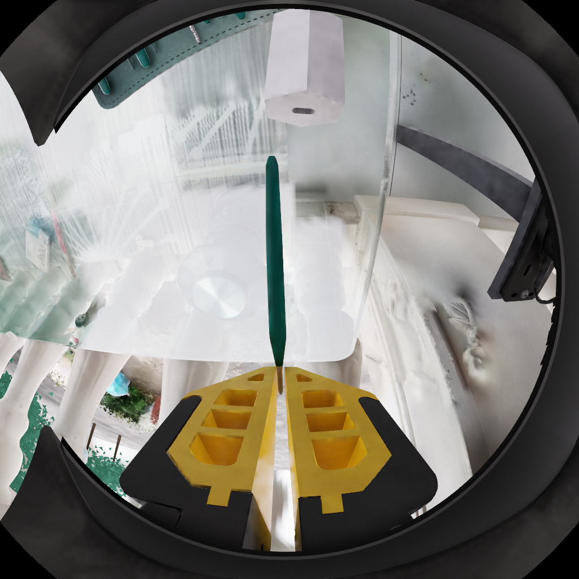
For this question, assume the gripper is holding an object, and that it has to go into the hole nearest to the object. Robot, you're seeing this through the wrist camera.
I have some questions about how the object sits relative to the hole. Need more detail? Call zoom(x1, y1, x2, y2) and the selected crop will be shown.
zoom(170, 90, 360, 280)
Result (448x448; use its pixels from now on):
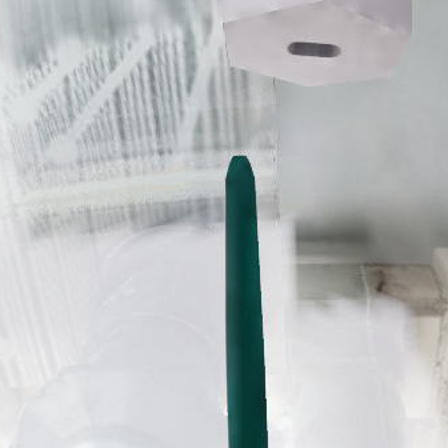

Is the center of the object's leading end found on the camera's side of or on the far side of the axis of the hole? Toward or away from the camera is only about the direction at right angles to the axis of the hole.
Camera's side

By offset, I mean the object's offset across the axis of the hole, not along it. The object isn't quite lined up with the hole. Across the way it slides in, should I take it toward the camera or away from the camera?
away

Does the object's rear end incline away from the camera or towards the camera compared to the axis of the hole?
Away

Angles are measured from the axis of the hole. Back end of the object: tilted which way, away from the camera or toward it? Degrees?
Away from the camera, 6°

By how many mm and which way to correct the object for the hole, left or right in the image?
8.9 mm right

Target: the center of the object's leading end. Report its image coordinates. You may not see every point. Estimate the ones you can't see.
[239, 156]

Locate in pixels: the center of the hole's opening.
[313, 49]

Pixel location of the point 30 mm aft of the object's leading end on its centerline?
[247, 386]

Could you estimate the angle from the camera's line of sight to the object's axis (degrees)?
79°

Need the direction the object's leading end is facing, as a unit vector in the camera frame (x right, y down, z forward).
[-0.03, -0.94, -0.33]

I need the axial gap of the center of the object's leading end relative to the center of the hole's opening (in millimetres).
18.5 mm

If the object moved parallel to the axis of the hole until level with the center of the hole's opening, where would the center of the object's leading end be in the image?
[248, 31]

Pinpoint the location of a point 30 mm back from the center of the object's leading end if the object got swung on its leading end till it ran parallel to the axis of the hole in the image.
[227, 390]
